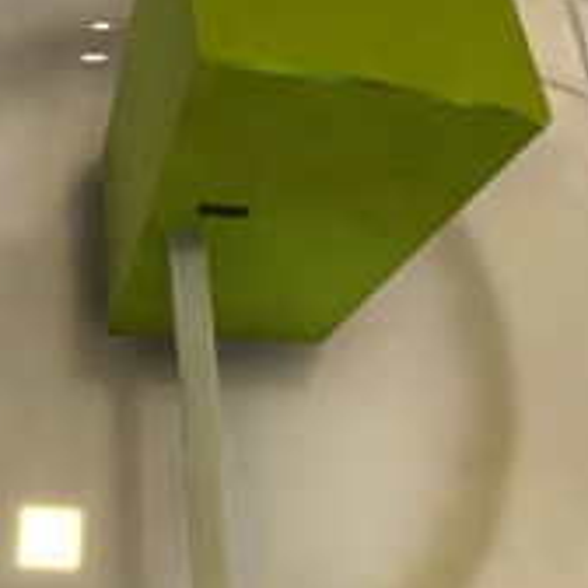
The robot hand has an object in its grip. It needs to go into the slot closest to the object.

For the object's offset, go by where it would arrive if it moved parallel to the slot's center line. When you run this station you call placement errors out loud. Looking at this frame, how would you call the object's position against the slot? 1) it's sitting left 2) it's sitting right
1

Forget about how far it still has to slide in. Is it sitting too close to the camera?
No

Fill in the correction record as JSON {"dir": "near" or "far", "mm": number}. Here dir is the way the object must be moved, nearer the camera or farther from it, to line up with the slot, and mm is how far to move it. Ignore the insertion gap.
{"dir": "near", "mm": 3}

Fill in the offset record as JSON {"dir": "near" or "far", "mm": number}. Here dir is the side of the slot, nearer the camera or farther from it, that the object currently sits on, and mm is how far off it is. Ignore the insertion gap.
{"dir": "far", "mm": 3}
